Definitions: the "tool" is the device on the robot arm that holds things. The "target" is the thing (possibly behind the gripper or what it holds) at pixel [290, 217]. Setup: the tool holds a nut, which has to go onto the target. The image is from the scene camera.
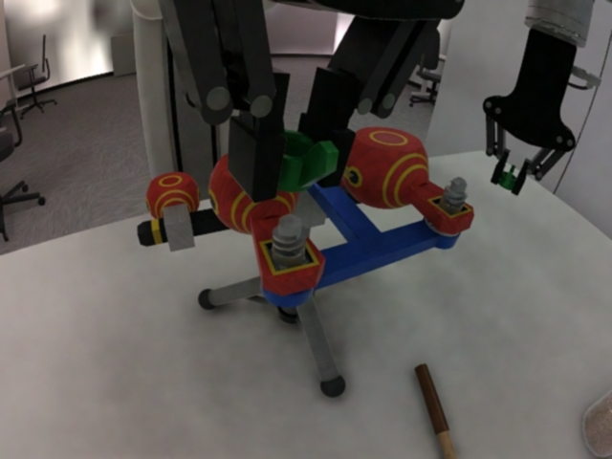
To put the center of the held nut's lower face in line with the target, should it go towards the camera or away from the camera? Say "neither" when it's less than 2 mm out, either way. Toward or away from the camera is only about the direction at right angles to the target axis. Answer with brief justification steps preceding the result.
Bottom at [285, 174], target at [290, 217]
Gap along the axis ≈ 10.7 mm
Pushed straight on, it lands at [283, 204]
Its miss has a component of 13.3 px away from the camera
Scale that way ≈ 1.86 px/mm
Offset = 13.3 / 1.86 = 7.2 mm
Answer: Towards
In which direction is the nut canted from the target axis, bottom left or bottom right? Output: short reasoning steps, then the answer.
Bottom at [285, 174]
10 mm back along its center line: [291, 146]
If it were straight, that would be at [286, 144]
The difference has a component of 5.0 px right
At about 3.51 px/mm, that's 5.0 / 3.51 = 1.4 mm
Its top leans asin(1.4 / 10) = 8° that way, so its bottom points left
Answer: Left
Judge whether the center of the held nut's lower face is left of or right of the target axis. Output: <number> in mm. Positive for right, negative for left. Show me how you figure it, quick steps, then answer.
Bottom at [285, 174], target at [290, 217]
Gap along the axis ≈ 10.7 mm
Pushed straight on, it lands at [283, 204]
Its miss has a component of 7.8 px left
Scale that way ≈ 3.2 px/mm
Offset = 7.8 / 3.2 = 2.4 mm
Answer: -2.4
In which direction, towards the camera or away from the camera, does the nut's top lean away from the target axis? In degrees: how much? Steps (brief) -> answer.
Bottom at [285, 174]
10 mm back along its center line: [291, 146]
If it were straight, that would be at [286, 144]
The difference has a component of 1.3 px towards the camera
At about 1.39 px/mm, that's 1.3 / 1.39 = 0.9 mm
Its top leans asin(0.9 / 10) = 5° that way, so its bottom points away from the camera
Answer: Towards, 5°
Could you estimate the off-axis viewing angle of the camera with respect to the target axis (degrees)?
53°
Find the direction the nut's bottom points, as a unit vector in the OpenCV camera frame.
[-0.23, 0.70, 0.68]
